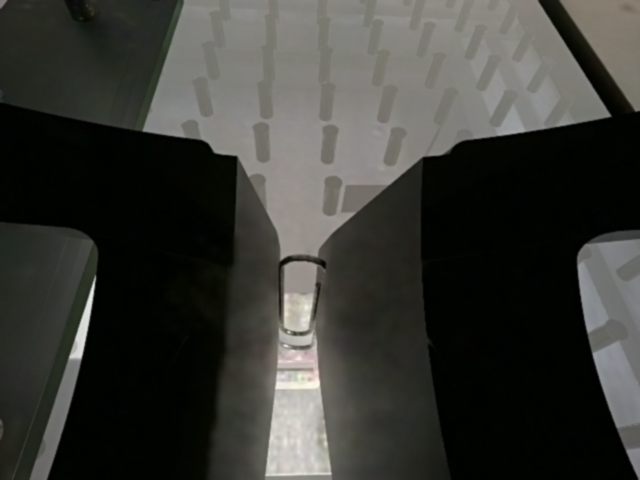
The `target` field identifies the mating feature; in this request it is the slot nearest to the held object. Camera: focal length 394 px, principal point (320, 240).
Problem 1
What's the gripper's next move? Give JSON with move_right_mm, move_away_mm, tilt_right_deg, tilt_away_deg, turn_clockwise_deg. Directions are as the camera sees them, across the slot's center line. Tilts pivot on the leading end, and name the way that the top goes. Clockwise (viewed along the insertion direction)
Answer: {"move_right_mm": -0.5, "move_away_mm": -0.4, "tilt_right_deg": -1, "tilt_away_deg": 0, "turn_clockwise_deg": -6}
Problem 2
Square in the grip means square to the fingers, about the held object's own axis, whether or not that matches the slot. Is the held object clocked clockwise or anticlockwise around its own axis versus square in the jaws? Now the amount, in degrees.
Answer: 6° clockwise
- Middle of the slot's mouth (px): (292, 365)
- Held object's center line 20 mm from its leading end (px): (298, 306)
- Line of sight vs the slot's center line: 15°
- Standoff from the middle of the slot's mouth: 10 mm
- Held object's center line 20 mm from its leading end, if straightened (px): (296, 306)
